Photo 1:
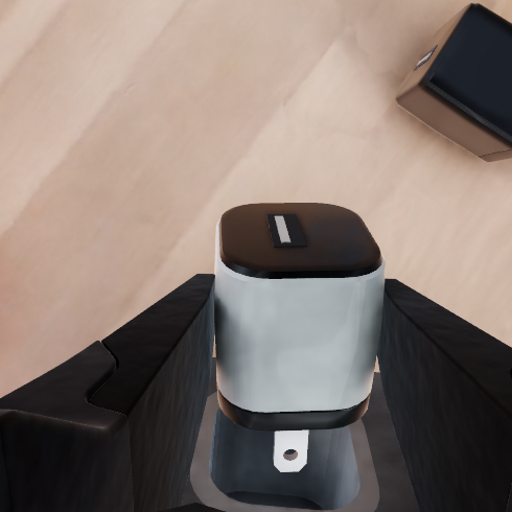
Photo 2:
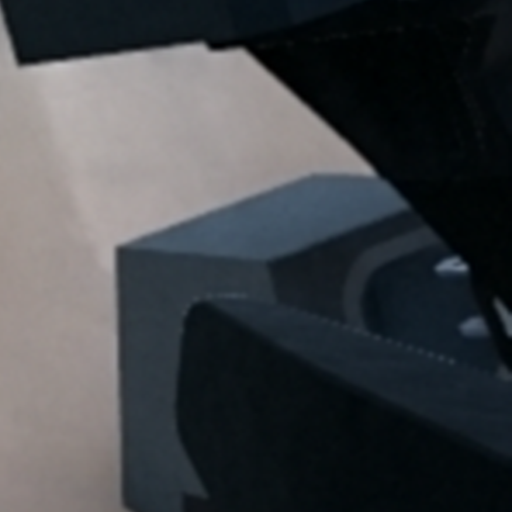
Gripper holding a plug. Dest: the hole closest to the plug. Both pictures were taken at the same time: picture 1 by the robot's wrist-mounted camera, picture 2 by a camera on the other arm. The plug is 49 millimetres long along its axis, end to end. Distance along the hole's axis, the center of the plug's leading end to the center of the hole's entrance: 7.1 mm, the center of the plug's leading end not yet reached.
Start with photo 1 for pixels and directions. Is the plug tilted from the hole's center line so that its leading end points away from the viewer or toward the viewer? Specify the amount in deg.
Away, 5°
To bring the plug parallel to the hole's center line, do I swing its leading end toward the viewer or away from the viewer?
Toward
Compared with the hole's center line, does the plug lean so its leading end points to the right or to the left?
Right
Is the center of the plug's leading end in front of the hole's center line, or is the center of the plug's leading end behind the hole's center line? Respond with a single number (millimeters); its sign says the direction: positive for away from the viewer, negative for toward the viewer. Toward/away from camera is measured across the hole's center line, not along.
-7.4
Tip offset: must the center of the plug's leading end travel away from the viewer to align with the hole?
Yes
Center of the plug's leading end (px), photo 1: [285, 443]
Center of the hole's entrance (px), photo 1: [283, 446]
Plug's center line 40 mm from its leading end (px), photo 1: [294, 274]
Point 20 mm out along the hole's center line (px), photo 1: [293, 369]
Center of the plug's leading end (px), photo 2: [454, 296]
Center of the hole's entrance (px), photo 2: [432, 328]
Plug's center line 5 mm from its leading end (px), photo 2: [476, 296]
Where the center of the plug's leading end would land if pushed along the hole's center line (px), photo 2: [425, 293]
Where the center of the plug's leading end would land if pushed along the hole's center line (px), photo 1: [281, 471]
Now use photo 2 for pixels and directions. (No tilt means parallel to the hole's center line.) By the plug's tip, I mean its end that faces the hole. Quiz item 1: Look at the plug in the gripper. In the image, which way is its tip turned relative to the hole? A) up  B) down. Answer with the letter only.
B
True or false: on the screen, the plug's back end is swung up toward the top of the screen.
True
